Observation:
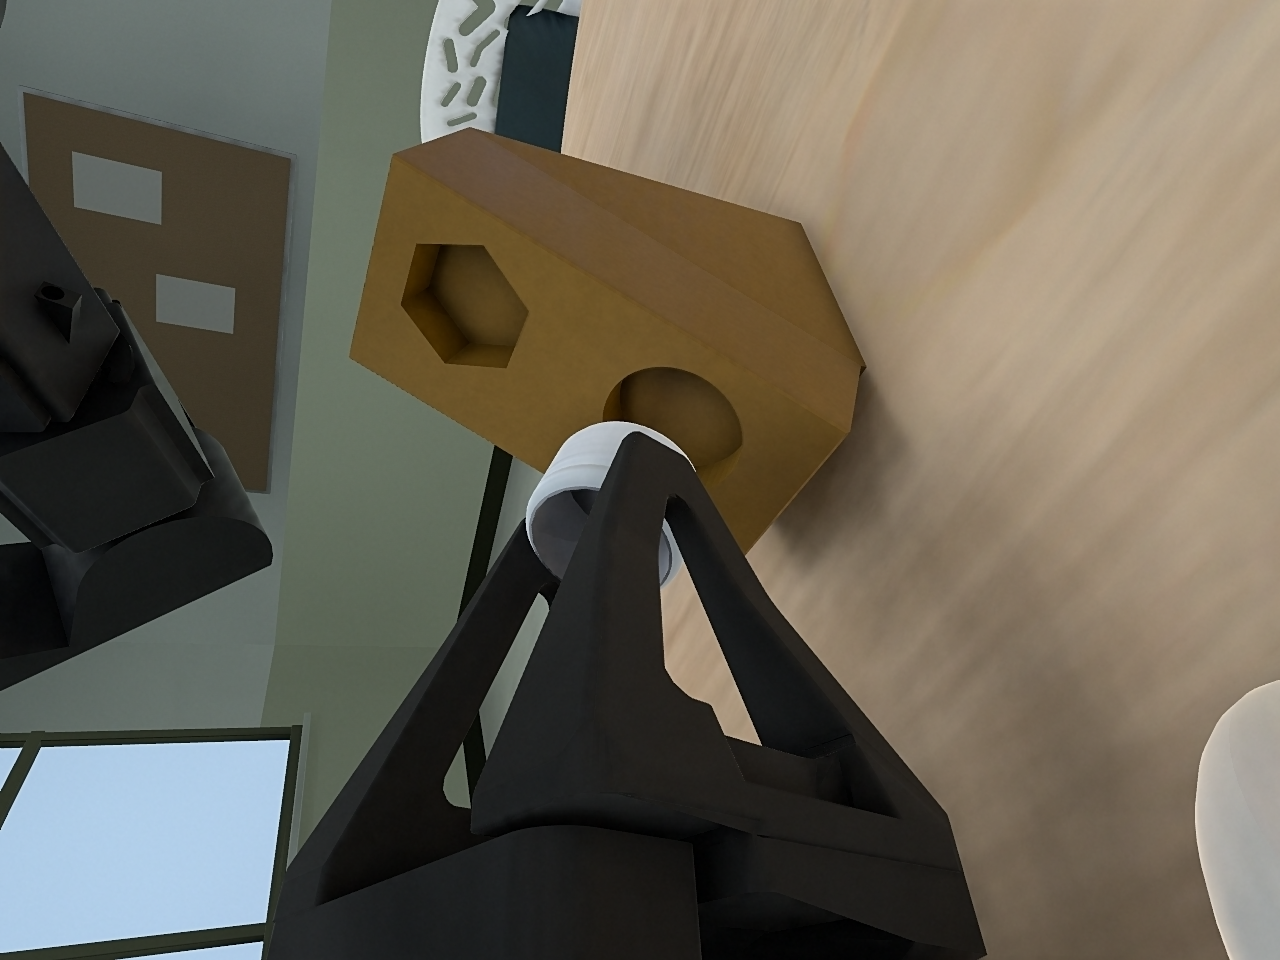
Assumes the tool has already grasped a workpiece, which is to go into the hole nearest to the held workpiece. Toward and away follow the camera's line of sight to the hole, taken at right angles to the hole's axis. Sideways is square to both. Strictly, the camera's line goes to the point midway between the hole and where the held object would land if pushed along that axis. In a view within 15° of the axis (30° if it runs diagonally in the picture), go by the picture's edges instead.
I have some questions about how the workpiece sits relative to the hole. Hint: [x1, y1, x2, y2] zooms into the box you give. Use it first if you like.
[540, 290, 810, 560]
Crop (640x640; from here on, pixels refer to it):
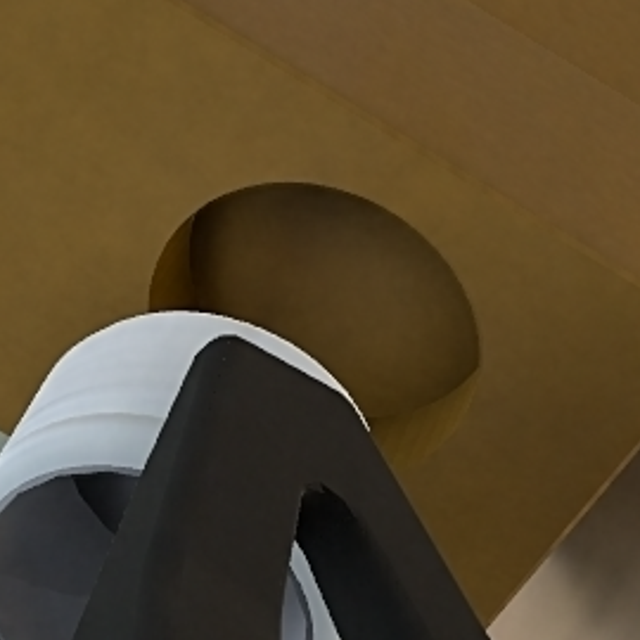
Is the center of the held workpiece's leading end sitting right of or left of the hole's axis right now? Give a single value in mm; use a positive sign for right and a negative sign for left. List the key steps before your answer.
Leading end at [213, 452], hole at [309, 339]
Gap along the axis ≈ 23.6 mm
Pushed straight in, it lands at [286, 325]
Its miss has a component of 27.2 px left
Scale that way ≈ 9.84 px/mm
Offset = 27.2 / 9.84 = 2.8 mm
So: -2.8
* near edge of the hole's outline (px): [384, 207]
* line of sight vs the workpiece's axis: 40 degrees
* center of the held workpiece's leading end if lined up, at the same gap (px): [239, 468]
